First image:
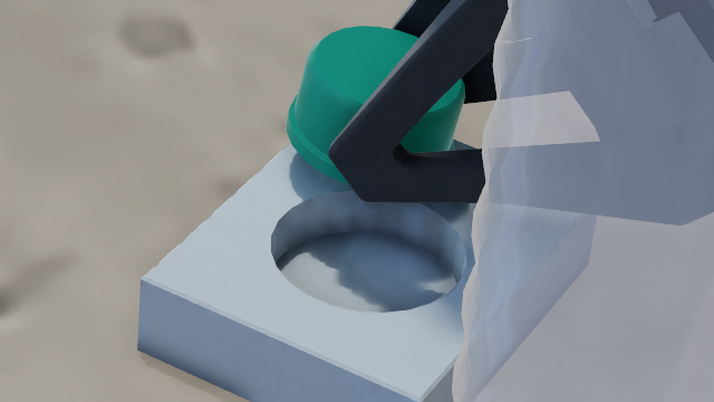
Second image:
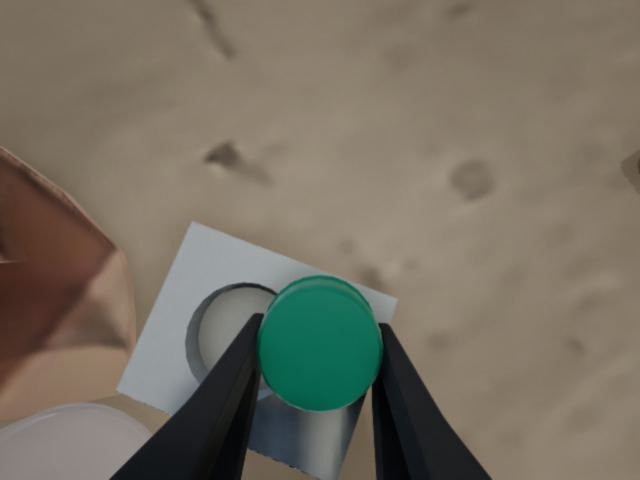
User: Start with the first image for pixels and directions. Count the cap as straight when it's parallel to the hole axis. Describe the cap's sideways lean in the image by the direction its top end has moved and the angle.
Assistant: Right, 8°
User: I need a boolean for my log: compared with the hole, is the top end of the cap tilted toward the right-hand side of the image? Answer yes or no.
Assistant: yes
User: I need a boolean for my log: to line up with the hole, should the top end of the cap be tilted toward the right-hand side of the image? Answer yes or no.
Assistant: no
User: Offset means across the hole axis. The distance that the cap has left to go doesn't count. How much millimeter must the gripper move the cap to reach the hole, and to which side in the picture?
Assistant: 3 mm to the right
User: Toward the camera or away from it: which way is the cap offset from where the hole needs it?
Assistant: Away
